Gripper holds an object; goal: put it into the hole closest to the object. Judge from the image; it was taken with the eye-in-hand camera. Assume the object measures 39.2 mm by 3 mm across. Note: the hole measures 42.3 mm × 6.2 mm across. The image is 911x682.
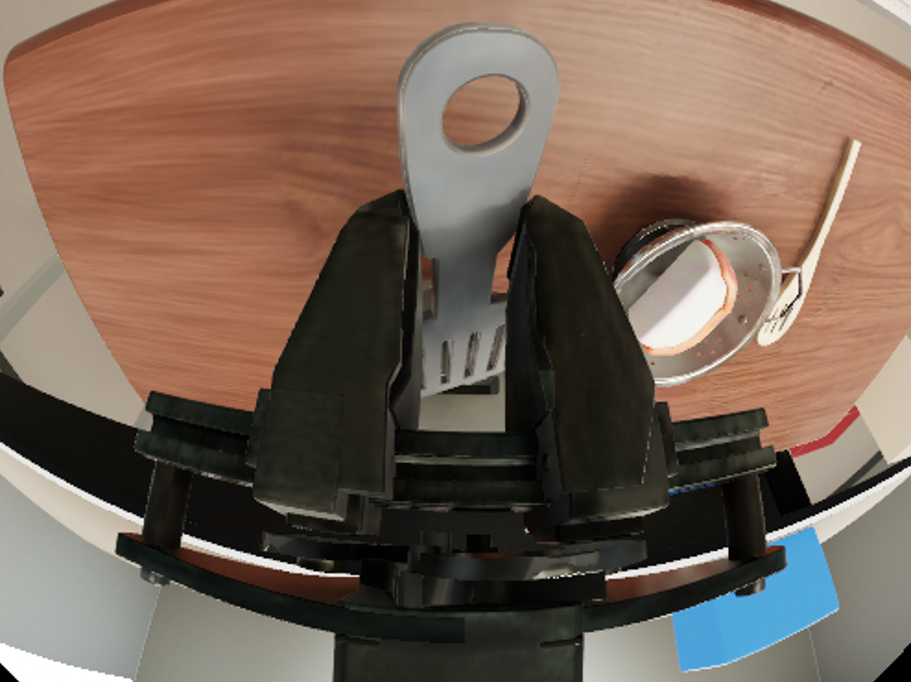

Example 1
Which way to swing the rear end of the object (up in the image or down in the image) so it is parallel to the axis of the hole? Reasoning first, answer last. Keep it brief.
Leading end at [453, 384]
50 mm back along its center line: [464, 279]
If it were straight, that would be at [454, 357]
The difference has a component of 82.2 px up in the image
At about 5.07 px/mm, that's 82.2 / 5.07 = 16.2 mm
Its rear end leans asin(16.2 / 50) = 19° that way, so its leading end points down in the image
Answer: Down
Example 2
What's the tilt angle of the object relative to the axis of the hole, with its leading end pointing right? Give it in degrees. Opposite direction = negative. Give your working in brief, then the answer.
Leading end at [453, 384]
50 mm back along its center line: [464, 279]
If it were straight, that would be at [454, 357]
The difference has a component of 10.9 px right
At about 5.27 px/mm, that's 10.9 / 5.27 = 2.1 mm
Its rear end leans asin(2.1 / 50) = 2° that way, so its leading end points left
Answer: -2
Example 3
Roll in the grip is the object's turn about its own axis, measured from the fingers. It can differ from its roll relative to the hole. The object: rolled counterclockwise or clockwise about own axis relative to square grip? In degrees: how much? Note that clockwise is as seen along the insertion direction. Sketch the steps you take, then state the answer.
Across its leading end, its midline runs from [410, 396] to [495, 372]
Square in the fingers, that would run from [408, 382] to [498, 385]
So it's rolled about 20° counterclockwise
Answer: Counterclockwise, 20°
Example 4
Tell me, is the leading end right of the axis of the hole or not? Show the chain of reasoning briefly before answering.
Leading end at [453, 384], hole at [430, 383]
Gap along the axis ≈ 5.9 mm
Pushed straight in, it lands at [453, 386]
Its miss has a component of 22.9 px right
Scale that way ≈ 3.24 px/mm
Offset = 22.9 / 3.24 = 7.1 mm
Answer: Yes
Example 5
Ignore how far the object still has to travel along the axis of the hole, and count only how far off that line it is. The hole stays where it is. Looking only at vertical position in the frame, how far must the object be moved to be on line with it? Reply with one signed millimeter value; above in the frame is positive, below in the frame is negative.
+0.9 mm
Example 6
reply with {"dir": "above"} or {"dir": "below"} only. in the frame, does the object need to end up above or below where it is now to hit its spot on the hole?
{"dir": "above"}
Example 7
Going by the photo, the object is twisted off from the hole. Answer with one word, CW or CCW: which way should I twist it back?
CW
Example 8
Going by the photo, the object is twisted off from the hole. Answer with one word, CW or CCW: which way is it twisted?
CCW
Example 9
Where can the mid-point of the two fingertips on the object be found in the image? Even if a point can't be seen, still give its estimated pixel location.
[465, 238]
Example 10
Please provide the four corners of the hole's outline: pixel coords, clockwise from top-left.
[364, 369], [499, 375], [499, 395], [363, 388]
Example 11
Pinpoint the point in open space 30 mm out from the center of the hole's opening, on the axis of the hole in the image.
[424, 370]
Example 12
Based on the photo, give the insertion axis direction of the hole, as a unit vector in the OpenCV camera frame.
[0.01, 0.42, 0.91]
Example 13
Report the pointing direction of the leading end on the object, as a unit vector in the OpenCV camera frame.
[-0.03, 0.69, 0.72]
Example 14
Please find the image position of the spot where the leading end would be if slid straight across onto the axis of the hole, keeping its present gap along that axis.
[429, 381]
